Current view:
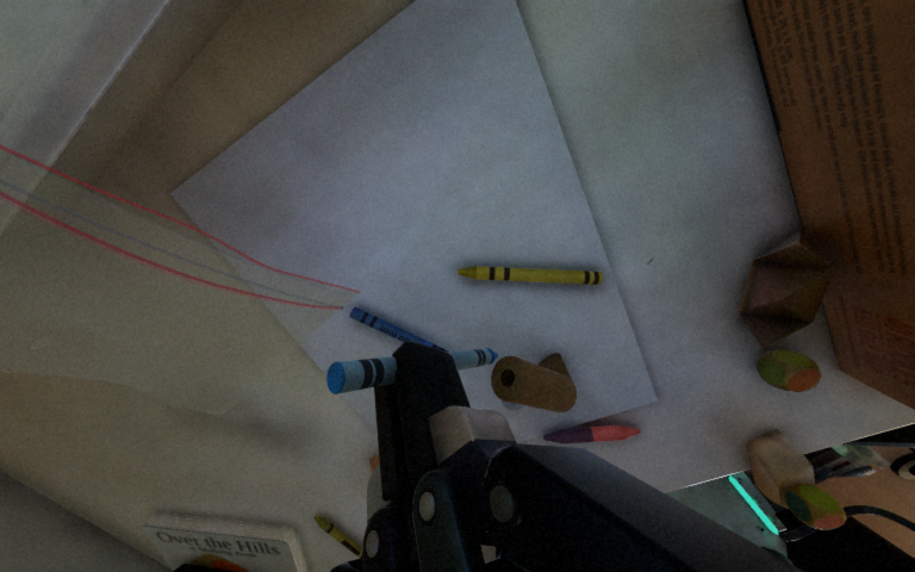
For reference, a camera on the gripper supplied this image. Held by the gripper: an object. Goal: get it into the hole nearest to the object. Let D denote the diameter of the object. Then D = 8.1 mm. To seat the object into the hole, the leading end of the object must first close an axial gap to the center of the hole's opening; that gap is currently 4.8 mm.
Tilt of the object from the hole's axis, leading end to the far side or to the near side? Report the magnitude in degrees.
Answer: Far side, 16°
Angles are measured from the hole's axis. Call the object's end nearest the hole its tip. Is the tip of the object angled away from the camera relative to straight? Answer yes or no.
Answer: yes
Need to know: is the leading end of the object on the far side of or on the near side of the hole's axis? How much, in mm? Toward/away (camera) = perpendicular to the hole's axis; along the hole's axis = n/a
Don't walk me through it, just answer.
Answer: Far side, 7 mm
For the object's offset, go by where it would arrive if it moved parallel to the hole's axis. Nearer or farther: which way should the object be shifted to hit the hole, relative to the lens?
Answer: Nearer
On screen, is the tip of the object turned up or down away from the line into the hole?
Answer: up
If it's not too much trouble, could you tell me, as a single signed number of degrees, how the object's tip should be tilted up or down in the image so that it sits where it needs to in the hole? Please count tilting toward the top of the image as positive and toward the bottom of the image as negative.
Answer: -13°
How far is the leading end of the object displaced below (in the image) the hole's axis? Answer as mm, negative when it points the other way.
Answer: -9
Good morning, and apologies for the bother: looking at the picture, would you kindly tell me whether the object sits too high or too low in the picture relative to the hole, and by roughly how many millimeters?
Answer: Too high, by 9 mm
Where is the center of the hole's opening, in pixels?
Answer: (507, 377)
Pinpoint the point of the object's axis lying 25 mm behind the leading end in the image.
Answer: (470, 358)
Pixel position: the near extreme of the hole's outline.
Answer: (514, 380)
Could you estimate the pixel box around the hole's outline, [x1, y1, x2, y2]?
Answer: [500, 369, 514, 386]
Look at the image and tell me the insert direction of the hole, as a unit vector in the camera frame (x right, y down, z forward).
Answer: [0.72, 0.38, 0.58]
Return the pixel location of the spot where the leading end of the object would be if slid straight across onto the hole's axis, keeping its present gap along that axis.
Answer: (501, 376)
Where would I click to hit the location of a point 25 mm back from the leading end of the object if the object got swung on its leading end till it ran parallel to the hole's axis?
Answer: (462, 343)
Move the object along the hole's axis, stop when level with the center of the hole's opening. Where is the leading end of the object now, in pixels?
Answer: (501, 357)
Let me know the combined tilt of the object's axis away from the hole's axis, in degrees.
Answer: 21°
